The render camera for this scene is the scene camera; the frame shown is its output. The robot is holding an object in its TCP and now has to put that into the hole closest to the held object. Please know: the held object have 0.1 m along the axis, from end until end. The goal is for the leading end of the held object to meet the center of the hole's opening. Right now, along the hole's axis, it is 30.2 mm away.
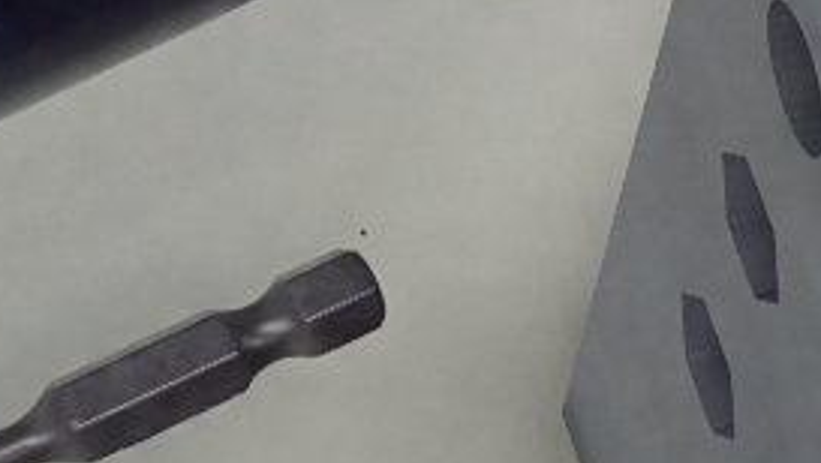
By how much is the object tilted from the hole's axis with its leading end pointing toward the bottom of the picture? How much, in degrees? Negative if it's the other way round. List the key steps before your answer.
Leading end at (370, 282)
20 mm back along its center line: (131, 394)
If it were straight, that would be at (114, 350)
The difference has a component of 46.9 px toward the bottom of the picture
At about 13.5 px/mm, that's 46.9 / 13.5 = 3.5 mm
Its rear end leans asin(3.5 / 20) = 10° that way, so its leading end points toward the top of the picture
=> -10
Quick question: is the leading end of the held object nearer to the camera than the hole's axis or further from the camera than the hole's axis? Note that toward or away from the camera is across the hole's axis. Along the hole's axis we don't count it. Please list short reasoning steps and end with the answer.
Leading end at (370, 282), hole at (750, 227)
Gap along the axis ≈ 30.2 mm
Pushed straight in, it lands at (750, 181)
Its miss has a component of 11.8 px nearer to the camera
Scale that way ≈ 3.24 px/mm
Offset = 11.8 / 3.24 = 3.6 mm
=> nearer
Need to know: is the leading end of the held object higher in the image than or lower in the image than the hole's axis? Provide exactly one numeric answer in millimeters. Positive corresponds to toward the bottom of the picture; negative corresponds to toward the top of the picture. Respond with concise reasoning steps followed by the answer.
Leading end at (370, 282), hole at (750, 227)
Gap along the axis ≈ 30.2 mm
Pushed straight in, it lands at (750, 181)
Its miss has a component of 44.4 px toward the top of the picture
Scale that way ≈ 13.25 px/mm
Offset = 44.4 / 13.25 = 3.4 mm
=> -3.4
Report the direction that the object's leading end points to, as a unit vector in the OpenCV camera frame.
[0.89, -0.41, 0.21]
